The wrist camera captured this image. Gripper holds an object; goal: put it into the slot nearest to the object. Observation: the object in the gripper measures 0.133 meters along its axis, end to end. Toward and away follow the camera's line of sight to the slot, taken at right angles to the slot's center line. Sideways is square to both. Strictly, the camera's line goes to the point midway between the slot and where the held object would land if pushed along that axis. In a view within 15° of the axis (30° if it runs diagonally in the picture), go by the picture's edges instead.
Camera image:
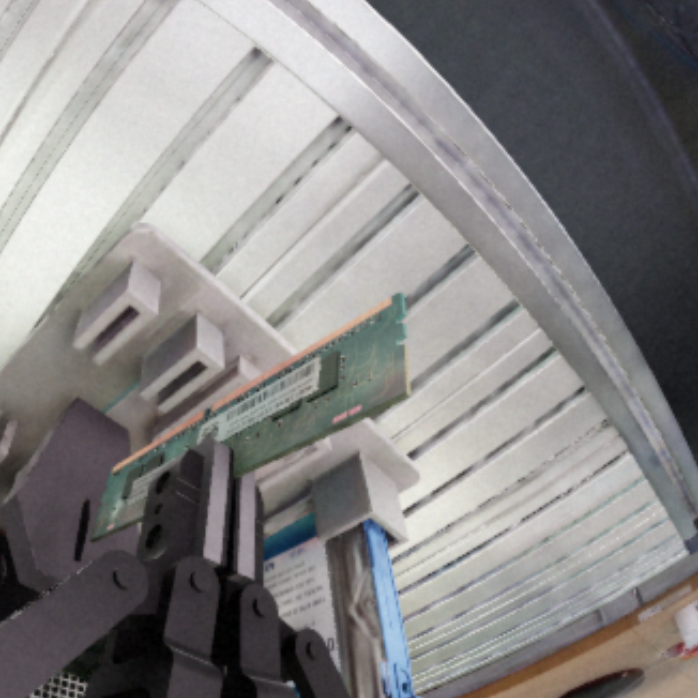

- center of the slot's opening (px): [82, 528]
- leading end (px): [101, 504]
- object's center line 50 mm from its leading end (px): [179, 462]
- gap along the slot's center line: 25.9 mm
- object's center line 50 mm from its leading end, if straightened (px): [195, 437]
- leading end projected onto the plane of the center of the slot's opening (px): [63, 532]

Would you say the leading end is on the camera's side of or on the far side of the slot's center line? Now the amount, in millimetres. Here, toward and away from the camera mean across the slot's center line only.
camera's side, 10.3 mm

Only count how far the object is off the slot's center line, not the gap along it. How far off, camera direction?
10.3 mm too close to the camera.

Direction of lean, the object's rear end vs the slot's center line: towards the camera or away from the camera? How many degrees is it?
towards, 15 deg

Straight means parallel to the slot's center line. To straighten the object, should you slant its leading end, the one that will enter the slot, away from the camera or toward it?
toward
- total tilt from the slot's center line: 16 deg
